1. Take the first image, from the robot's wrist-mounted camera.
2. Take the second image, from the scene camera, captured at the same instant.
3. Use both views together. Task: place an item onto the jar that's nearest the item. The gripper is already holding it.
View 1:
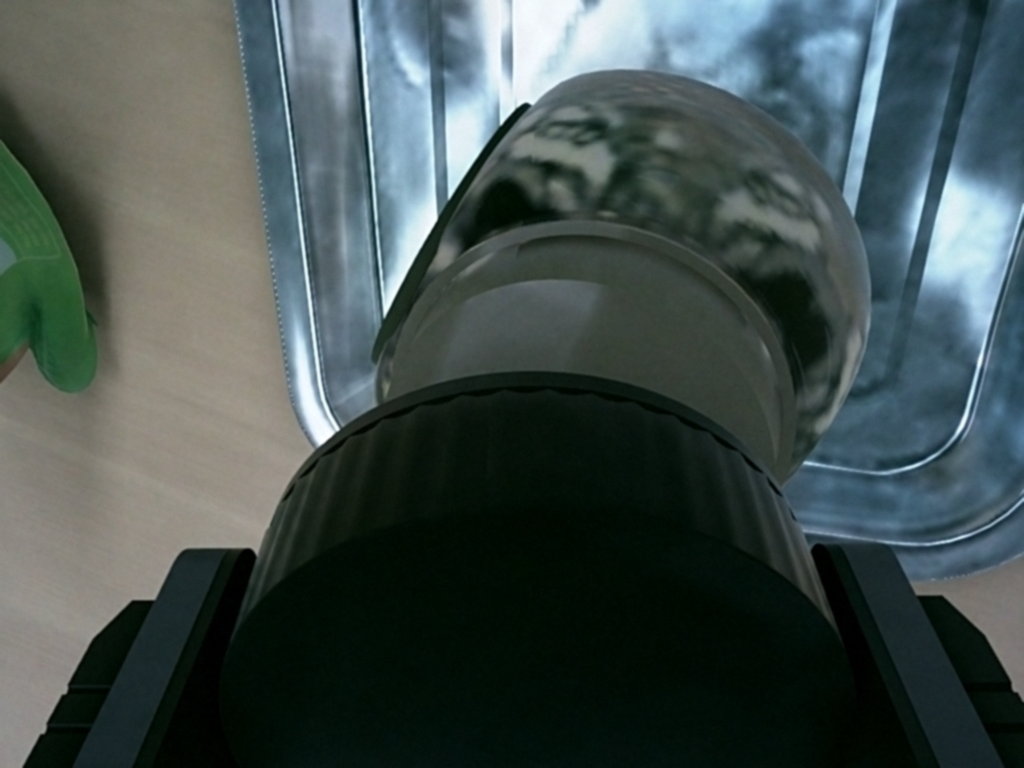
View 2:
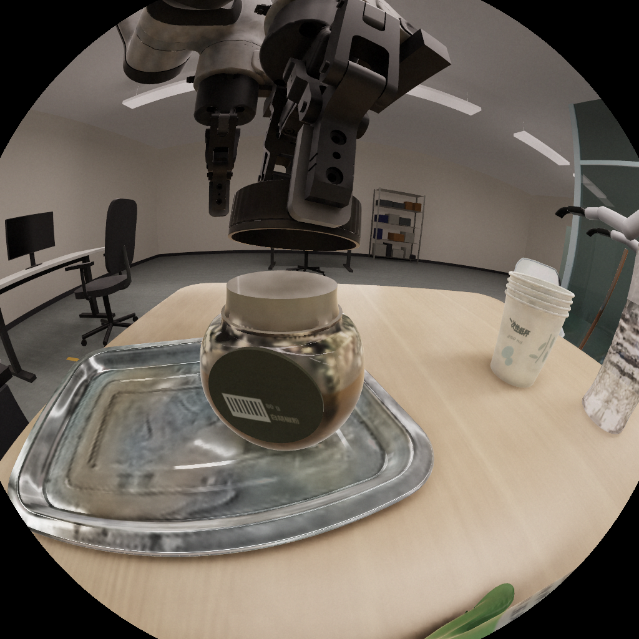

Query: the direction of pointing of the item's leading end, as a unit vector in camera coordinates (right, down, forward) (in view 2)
[-0.08, 0.99, 0.15]

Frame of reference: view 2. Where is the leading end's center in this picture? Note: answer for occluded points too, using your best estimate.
(293, 242)

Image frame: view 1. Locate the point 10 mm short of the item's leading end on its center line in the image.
(532, 661)

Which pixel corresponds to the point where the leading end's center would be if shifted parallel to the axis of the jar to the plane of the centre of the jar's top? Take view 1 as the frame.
(562, 500)

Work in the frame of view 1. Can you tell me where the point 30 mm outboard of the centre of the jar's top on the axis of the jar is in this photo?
(515, 617)

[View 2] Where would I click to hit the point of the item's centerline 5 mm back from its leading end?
(294, 232)

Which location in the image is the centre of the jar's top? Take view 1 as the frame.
(566, 468)

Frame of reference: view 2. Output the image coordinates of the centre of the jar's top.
(281, 281)

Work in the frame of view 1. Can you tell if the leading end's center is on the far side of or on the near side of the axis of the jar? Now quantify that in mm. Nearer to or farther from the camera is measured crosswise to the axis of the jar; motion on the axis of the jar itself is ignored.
Far side, 5.4 mm

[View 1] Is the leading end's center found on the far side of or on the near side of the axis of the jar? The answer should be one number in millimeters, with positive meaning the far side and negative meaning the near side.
+5.4

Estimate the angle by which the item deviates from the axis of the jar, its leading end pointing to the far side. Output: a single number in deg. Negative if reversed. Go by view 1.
-3

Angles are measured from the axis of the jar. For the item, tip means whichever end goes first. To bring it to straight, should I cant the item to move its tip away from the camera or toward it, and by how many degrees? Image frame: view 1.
Tip away from the camera, 3°

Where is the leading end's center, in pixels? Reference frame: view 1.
(532, 592)

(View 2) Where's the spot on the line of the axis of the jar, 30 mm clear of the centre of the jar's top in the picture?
(283, 220)

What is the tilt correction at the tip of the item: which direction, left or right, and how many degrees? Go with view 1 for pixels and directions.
Right, 14°

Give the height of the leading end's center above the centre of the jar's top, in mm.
19.6 mm

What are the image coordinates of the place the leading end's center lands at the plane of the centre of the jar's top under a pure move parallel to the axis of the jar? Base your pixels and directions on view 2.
(292, 281)

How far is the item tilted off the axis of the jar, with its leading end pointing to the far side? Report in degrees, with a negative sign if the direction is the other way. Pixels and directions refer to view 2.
-14
